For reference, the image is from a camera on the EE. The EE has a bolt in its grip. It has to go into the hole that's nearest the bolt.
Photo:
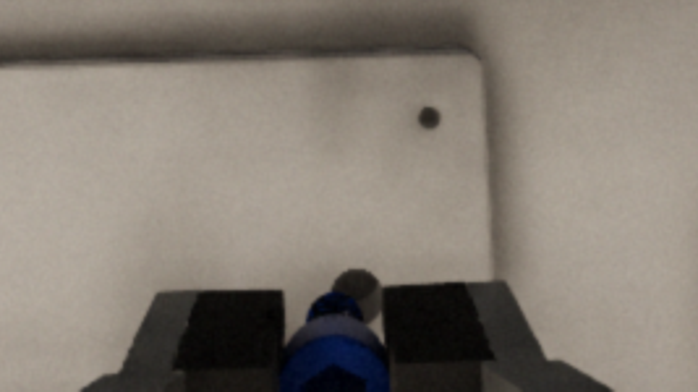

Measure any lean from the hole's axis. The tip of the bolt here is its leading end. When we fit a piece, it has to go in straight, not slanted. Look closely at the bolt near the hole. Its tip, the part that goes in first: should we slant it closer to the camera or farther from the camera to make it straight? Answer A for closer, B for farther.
A
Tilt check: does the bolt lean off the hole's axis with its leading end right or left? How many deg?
0 degrees
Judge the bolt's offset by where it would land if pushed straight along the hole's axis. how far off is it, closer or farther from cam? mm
closer, 4.4 mm
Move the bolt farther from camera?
Yes
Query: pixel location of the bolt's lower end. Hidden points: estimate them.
(334, 322)
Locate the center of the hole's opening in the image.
(357, 297)
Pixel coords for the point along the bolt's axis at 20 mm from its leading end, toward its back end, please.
(334, 376)
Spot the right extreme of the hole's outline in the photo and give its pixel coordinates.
(383, 294)
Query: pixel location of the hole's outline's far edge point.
(359, 325)
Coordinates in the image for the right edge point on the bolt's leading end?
(363, 320)
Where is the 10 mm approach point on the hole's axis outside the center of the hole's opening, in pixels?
(360, 326)
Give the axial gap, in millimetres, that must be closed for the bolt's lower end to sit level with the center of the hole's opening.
17.6 mm
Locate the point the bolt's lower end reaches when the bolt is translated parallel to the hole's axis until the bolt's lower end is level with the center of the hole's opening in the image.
(332, 272)
